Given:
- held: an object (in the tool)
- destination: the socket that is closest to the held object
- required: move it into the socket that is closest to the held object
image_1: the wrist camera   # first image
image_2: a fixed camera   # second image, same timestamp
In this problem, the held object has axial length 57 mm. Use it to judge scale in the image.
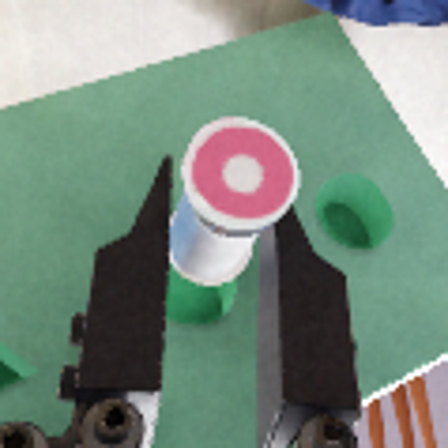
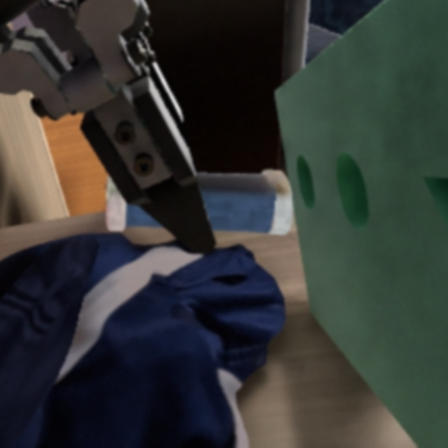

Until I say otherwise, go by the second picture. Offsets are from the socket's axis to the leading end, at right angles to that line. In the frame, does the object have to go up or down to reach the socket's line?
It has to go up in the frame.
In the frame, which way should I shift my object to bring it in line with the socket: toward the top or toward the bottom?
top
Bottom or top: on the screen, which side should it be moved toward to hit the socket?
top
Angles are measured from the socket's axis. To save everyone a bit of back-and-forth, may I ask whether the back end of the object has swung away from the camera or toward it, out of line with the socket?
Toward
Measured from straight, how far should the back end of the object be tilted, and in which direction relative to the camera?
5.2°, away from the camera
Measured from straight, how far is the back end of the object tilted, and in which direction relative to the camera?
5.2°, toward the camera
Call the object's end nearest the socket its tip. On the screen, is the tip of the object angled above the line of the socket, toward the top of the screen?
No
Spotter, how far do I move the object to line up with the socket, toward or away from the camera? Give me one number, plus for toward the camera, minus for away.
+1.9 mm
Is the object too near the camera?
No
